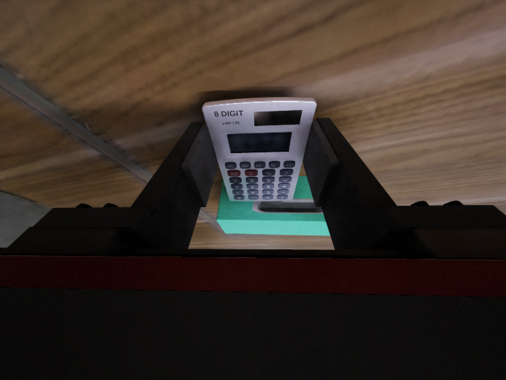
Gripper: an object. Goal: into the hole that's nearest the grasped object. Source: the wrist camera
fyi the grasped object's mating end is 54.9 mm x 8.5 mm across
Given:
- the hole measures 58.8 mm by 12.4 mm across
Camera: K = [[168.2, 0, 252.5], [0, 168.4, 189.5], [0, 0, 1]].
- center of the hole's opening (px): [291, 205]
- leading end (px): [260, 198]
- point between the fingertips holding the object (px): [259, 144]
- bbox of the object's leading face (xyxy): [232, 195, 290, 202]
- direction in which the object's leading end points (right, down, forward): [0.05, 0.59, 0.81]
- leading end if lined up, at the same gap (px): [291, 204]
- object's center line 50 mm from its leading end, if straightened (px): [258, 162]
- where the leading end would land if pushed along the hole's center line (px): [260, 199]
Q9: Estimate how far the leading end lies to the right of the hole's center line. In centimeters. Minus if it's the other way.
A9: -2.73
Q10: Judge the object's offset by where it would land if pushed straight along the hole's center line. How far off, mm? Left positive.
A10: 27.3 mm
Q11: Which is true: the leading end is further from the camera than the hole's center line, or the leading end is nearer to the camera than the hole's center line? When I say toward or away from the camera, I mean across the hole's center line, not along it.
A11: further
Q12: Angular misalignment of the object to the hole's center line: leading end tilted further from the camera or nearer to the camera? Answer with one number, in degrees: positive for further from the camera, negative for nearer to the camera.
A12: -5
